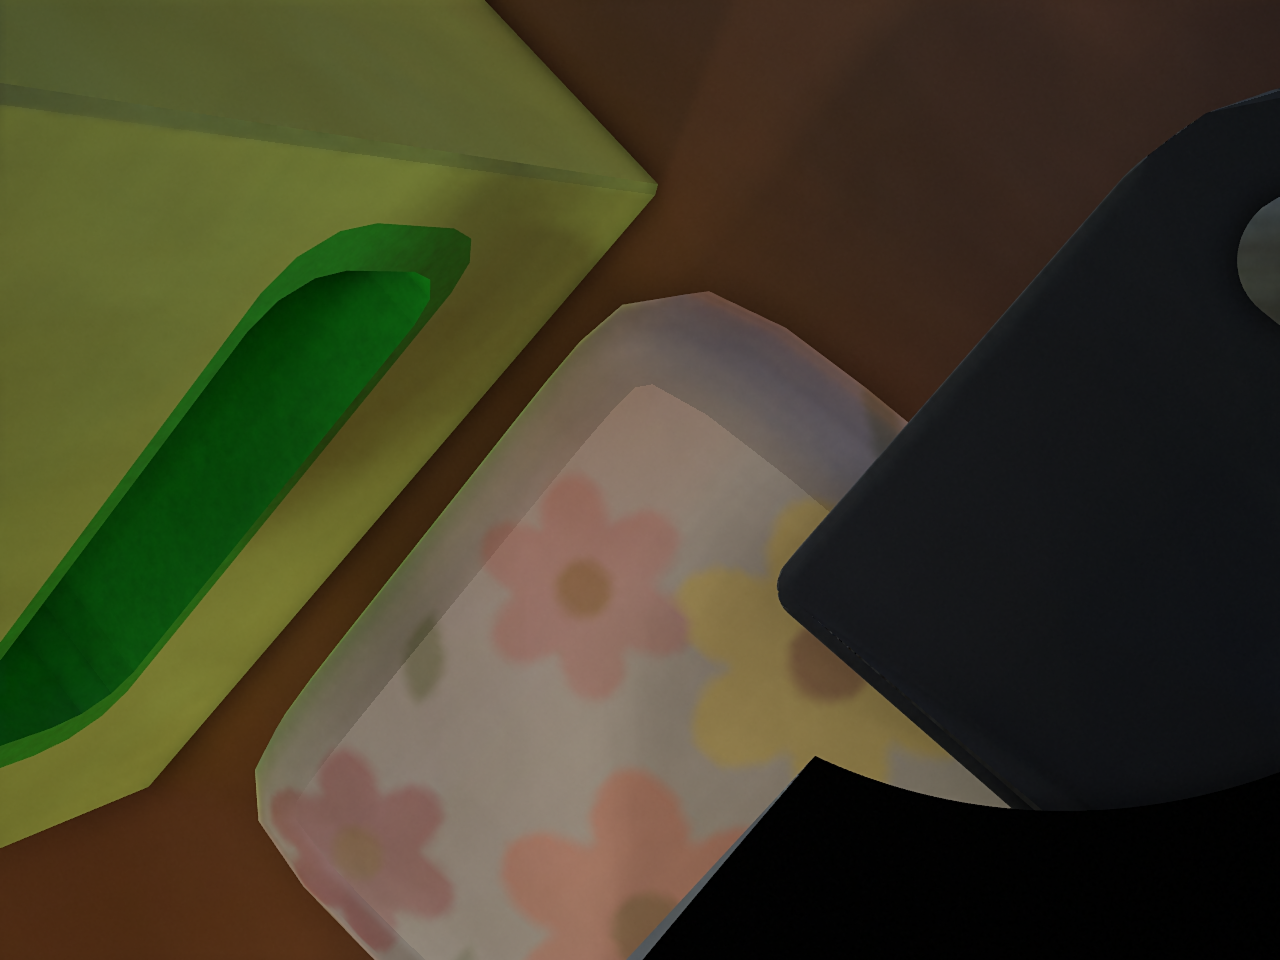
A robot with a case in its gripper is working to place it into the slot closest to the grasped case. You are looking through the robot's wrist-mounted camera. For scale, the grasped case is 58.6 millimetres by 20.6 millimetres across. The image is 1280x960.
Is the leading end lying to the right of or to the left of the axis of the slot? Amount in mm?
Right, 16.4 mm

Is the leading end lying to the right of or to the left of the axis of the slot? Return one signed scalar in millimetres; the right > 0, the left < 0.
16.4
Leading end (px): (442, 525)

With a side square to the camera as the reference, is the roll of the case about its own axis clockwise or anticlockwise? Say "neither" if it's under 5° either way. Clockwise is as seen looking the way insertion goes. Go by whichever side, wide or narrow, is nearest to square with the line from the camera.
Anticlockwise
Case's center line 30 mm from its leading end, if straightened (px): (689, 819)
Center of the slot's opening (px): (181, 527)

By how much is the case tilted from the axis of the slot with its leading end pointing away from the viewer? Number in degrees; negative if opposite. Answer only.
-4
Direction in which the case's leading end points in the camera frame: [-0.75, -0.65, 0.11]

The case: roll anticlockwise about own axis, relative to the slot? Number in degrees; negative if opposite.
-6

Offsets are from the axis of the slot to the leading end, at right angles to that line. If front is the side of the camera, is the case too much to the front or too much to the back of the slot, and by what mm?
Too much to the front, 6.5 mm.
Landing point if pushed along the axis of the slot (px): (322, 382)
